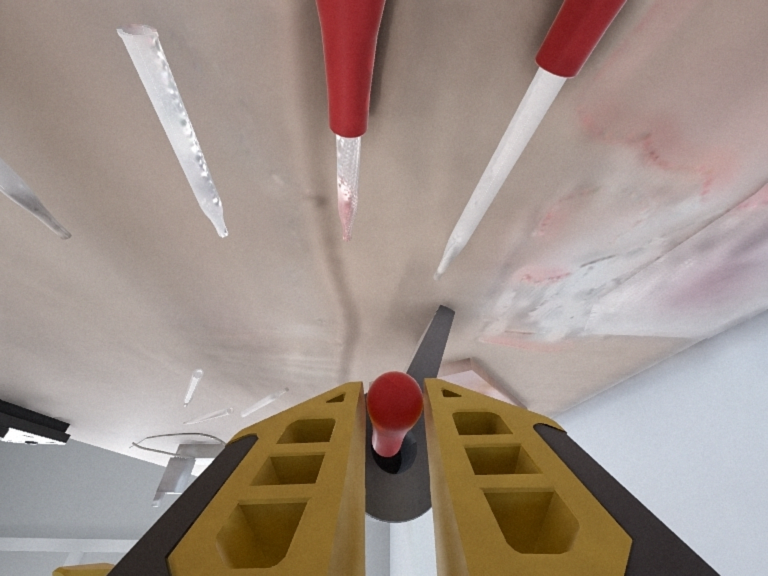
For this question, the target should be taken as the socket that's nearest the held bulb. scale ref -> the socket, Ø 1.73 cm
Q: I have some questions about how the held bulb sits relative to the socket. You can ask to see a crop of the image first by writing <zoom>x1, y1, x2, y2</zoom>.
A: <zoom>320, 350, 450, 480</zoom>
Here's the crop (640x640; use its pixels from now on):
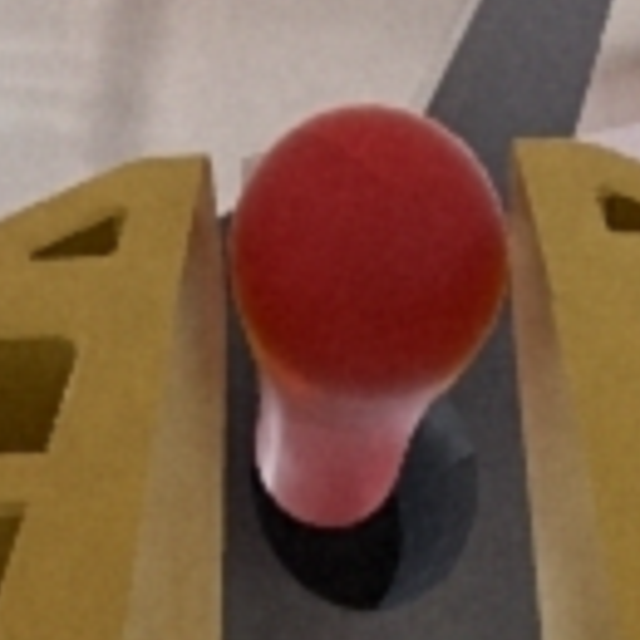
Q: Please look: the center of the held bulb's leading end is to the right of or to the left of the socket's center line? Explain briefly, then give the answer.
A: Leading end at (328, 449), socket at (365, 474)
Gap along the axis ≈ 5.0 mm
Pushed straight in, it lands at (315, 462)
Its miss has a component of 50.7 px to the left
Scale that way ≈ 13.08 px/mm
Offset = 50.7 / 13.08 = 3.9 mm
=> left
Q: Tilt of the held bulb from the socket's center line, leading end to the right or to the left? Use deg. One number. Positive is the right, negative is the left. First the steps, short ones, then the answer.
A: Leading end at (328, 449)
30 mm back along its center line: (364, 271)
If it were straight, that would be at (431, 342)
The difference has a component of 63.4 px to the left
At about 17.2 px/mm, that's 63.4 / 17.2 = 3.7 mm
Its rear end leans asin(3.7 / 30) = 7° that way, so its leading end points to the right
=> 7
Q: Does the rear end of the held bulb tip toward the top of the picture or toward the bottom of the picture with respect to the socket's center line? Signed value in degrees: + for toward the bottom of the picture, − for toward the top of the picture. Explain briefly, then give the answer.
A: Leading end at (328, 449)
30 mm back along its center line: (364, 271)
If it were straight, that would be at (431, 342)
The difference has a component of 69.4 px toward the top of the picture
At about 18.53 px/mm, that's 69.4 / 18.53 = 3.7 mm
Its rear end leans asin(3.7 / 30) = 7° that way, so its leading end points toward the bottom of the picture
=> -7
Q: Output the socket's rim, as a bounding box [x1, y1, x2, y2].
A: [250, 350, 478, 611]
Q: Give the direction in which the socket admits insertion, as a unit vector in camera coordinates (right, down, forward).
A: [-0.19, 0.61, 0.77]
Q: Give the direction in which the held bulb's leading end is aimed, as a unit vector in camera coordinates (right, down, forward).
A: [-0.06, 0.71, 0.70]
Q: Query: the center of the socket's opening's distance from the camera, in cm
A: 12.2 cm
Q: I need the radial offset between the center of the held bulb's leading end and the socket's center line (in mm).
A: 3.9 mm
